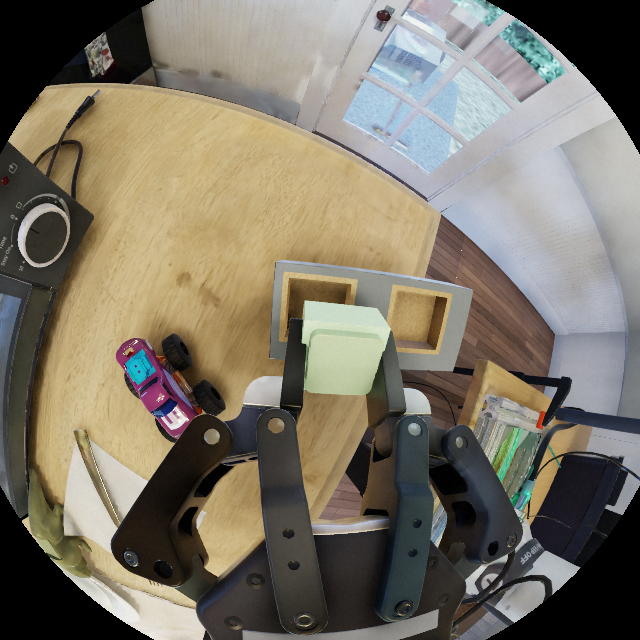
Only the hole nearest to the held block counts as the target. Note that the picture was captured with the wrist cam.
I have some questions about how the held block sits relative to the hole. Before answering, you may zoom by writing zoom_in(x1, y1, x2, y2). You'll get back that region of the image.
zoom_in(230, 250, 410, 430)
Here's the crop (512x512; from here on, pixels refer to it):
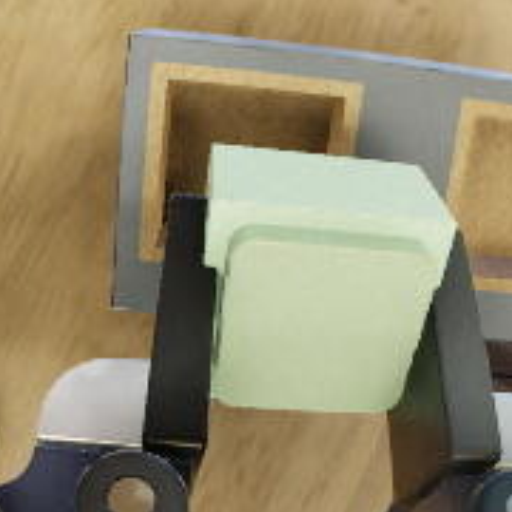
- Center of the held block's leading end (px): (301, 246)
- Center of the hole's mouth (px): (247, 174)
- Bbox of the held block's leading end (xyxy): [191, 142, 419, 333]
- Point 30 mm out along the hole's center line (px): (250, 223)
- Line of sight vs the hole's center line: 14°
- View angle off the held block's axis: 30°
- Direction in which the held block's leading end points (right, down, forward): [-0.06, -0.43, 0.90]
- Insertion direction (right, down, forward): [-0.02, -0.27, 0.96]
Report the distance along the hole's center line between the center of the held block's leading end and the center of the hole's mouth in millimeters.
Unclear when looking along the axis: probably 19 to 33 mm. A look from the side would settle it.
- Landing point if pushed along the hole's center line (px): (291, 207)
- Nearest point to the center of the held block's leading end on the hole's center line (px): (249, 207)
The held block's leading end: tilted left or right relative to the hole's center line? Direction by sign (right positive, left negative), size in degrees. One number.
0
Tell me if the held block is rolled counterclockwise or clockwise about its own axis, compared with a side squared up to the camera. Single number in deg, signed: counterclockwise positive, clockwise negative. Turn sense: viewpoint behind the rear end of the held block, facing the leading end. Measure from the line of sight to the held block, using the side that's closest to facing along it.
-21
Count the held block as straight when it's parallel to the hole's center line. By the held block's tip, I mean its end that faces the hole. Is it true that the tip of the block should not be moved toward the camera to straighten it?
Yes
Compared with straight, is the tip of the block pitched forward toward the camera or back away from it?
The tip is pitched forward toward the camera.
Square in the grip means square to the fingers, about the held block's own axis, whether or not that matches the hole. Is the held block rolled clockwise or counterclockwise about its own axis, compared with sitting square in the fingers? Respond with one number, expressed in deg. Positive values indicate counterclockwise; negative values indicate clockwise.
+1
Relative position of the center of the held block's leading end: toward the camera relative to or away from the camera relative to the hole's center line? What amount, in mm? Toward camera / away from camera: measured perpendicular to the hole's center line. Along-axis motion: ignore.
Away, 8 mm
